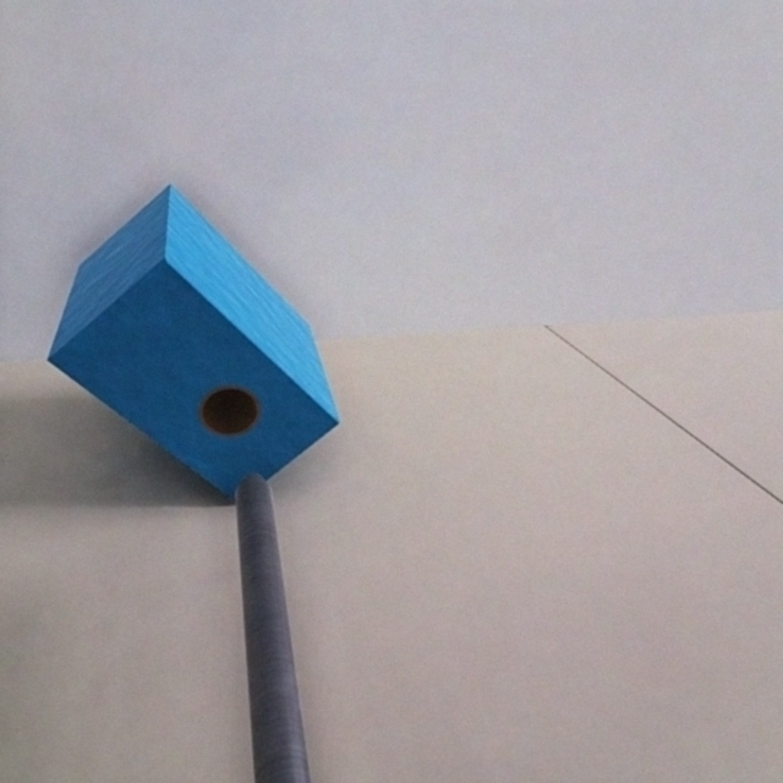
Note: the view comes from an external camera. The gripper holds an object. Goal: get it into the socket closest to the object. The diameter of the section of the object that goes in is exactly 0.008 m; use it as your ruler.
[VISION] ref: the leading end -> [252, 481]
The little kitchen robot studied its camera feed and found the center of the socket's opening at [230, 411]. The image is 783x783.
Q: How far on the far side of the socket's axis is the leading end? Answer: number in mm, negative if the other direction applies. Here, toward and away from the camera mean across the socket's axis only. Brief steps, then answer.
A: Leading end at [252, 481], socket at [230, 411]
Gap along the axis ≈ 27.2 mm
Pushed straight in, it lands at [244, 416]
Its miss has a component of 6.6 px away from the camera
Scale that way ≈ 3.28 px/mm
Offset = 6.6 / 3.28 = 2.0 mm
Final answer: 2.0
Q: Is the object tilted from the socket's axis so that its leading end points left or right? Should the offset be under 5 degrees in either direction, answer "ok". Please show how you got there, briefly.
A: Leading end at [252, 481]
50 mm back along its center line: [270, 661]
If it were straight, that would be at [274, 663]
The difference has a component of 3.6 px left
At about 6.07 px/mm, that's 3.6 / 6.07 = 0.6 mm
Its back end leans asin(0.6 / 50) = 1° that way, so its leading end points right
Final answer: ok
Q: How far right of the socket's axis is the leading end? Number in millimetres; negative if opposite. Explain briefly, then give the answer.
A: Leading end at [252, 481], socket at [230, 411]
Gap along the axis ≈ 27.2 mm
Pushed straight in, it lands at [244, 416]
Its miss has a component of 13.9 px right
Scale that way ≈ 3.99 px/mm
Offset = 13.9 / 3.99 = 3.5 mm
Final answer: 3.5
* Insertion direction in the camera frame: [-0.23, -0.51, 0.83]
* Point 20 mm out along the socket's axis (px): [234, 457]
